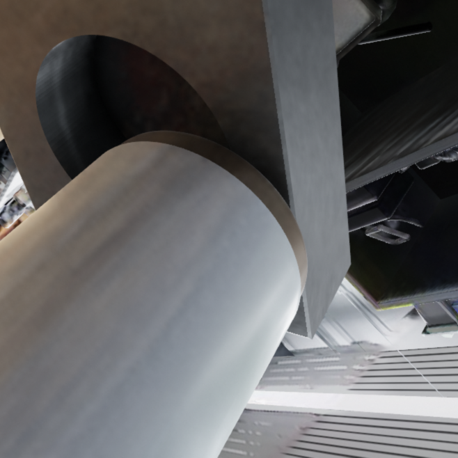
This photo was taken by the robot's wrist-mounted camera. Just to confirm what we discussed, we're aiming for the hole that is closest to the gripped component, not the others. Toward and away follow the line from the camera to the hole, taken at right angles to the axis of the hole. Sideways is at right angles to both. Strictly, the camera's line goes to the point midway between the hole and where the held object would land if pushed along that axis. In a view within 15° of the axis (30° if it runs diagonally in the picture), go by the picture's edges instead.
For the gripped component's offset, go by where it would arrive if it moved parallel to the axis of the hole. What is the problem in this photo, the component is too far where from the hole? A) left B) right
B

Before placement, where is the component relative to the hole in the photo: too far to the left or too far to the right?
It's too far to the right.

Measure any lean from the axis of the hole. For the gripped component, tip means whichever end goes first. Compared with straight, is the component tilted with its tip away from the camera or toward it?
It's tilted with its tip away from the camera.

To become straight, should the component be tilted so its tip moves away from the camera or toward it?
It should be tilted so its tip moves toward the camera.
